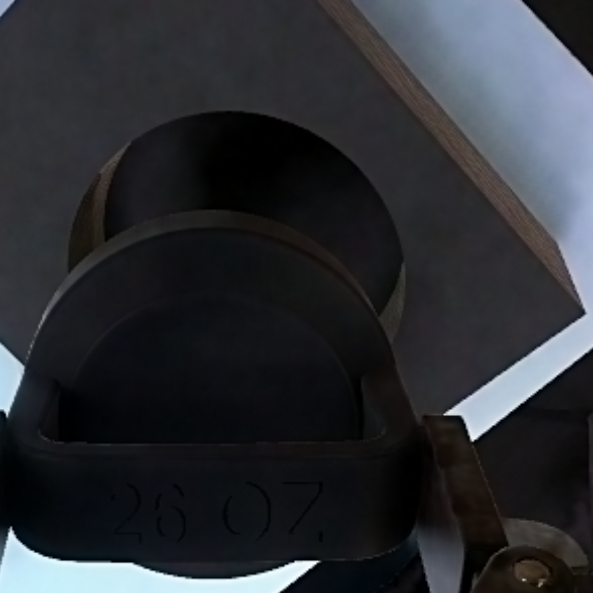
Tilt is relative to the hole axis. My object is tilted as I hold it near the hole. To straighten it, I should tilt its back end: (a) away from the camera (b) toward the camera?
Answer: a
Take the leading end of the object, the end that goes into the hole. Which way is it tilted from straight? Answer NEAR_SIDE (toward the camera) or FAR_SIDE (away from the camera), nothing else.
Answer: FAR_SIDE
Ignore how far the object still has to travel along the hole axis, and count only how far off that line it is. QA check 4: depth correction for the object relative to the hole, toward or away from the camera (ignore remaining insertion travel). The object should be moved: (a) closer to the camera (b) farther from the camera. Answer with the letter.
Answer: a
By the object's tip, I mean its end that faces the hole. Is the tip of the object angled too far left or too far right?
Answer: Too far left
